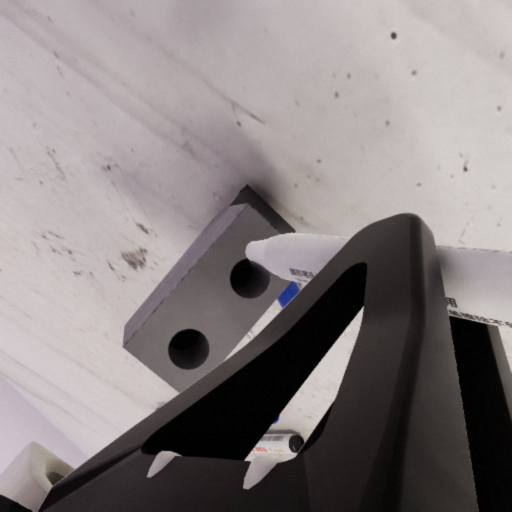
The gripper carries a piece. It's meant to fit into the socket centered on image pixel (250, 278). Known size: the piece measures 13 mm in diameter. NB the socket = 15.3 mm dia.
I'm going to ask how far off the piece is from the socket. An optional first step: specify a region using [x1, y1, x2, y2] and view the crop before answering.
[170, 140, 340, 310]
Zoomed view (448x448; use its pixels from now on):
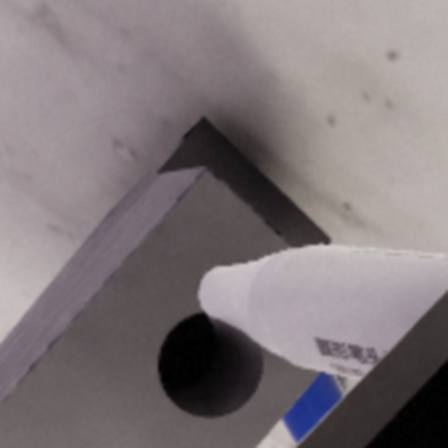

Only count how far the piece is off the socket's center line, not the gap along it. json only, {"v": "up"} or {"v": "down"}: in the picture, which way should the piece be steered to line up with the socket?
{"v": "down"}

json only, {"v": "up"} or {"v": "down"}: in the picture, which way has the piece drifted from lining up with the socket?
{"v": "up"}

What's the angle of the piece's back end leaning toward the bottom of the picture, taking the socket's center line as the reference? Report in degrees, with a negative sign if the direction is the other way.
1

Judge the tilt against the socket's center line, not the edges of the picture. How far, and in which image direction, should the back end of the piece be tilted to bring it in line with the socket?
16° to the left

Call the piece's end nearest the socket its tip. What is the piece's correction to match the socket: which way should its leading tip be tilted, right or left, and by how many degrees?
Right, 16 degrees

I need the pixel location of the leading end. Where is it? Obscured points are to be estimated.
(201, 289)

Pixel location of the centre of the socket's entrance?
(211, 364)

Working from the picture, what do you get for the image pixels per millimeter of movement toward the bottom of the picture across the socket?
6.9

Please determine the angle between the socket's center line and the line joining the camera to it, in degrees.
12°

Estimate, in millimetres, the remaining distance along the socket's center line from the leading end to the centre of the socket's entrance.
Unclear when looking along the axis: about 15 to 38 mm. A side view would help.

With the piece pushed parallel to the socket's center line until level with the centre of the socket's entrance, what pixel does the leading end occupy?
(156, 277)

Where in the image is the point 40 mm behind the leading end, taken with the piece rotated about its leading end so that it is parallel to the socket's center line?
(279, 309)
